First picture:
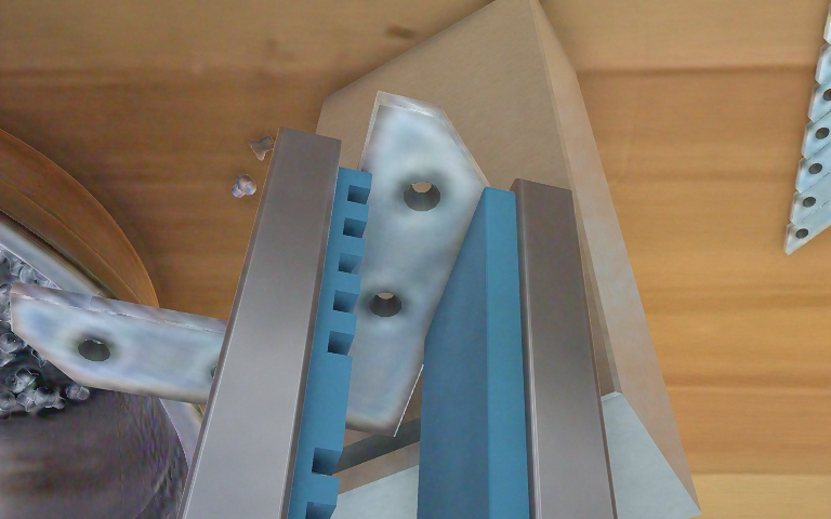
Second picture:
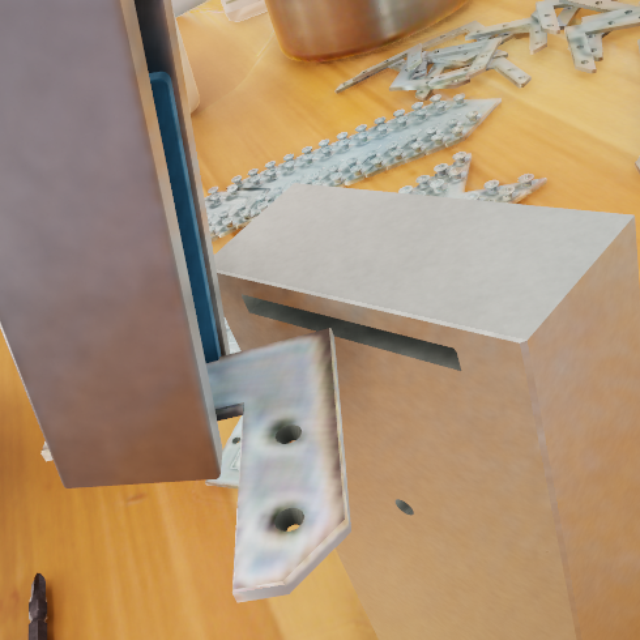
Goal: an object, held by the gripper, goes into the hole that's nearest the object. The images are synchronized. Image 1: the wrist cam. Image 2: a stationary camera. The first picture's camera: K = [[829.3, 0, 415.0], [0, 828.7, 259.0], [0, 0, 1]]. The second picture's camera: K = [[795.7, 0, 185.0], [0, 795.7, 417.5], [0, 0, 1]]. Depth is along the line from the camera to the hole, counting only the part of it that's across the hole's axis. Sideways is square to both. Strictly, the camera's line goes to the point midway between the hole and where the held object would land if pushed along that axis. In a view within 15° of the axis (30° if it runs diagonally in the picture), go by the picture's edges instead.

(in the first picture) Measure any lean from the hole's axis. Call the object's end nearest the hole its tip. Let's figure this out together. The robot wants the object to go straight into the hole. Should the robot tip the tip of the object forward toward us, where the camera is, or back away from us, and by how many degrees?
Forward toward us, 4 degrees.
